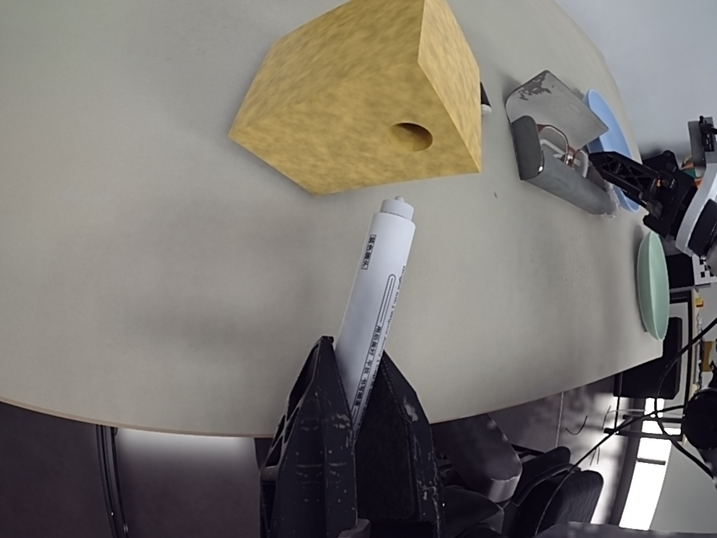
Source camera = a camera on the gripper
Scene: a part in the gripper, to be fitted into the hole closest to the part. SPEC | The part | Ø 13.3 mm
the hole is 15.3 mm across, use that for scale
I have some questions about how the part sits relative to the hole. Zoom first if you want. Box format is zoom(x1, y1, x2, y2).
zoom(300, 110, 610, 420)
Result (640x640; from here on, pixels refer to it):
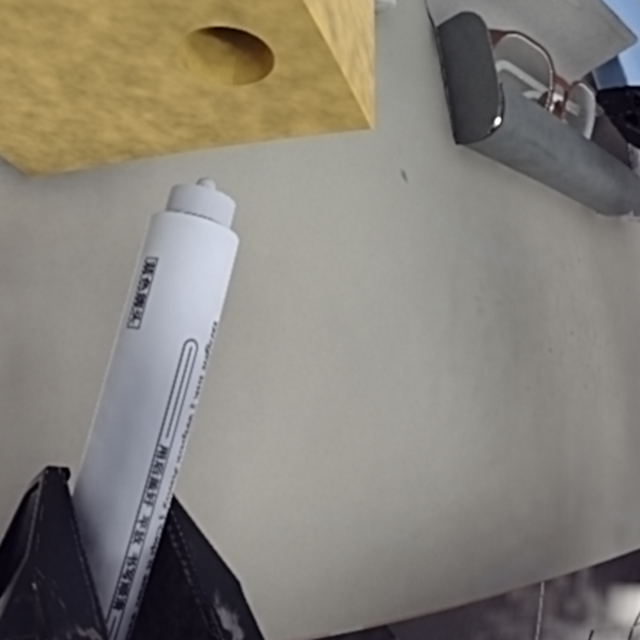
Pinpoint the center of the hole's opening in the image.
[226, 57]
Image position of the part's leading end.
[207, 177]
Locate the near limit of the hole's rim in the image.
[230, 26]
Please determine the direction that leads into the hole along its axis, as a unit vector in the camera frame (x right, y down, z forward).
[0.18, -0.95, 0.24]
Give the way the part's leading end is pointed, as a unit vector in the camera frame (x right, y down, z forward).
[0.27, -0.96, 0.11]
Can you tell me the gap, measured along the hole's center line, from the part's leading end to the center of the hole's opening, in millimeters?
20.3 mm
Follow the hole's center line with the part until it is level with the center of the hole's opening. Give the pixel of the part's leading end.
[223, 68]
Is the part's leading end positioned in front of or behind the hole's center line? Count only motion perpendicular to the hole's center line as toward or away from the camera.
Behind
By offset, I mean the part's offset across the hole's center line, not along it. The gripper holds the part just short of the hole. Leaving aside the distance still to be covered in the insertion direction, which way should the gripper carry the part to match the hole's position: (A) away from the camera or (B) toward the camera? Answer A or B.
B
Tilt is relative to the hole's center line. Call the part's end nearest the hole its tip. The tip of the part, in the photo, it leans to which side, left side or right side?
right
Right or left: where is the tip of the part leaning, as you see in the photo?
right
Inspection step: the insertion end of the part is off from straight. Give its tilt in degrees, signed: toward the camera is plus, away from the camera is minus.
7°
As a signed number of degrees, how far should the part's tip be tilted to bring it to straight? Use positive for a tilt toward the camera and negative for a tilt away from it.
-7°
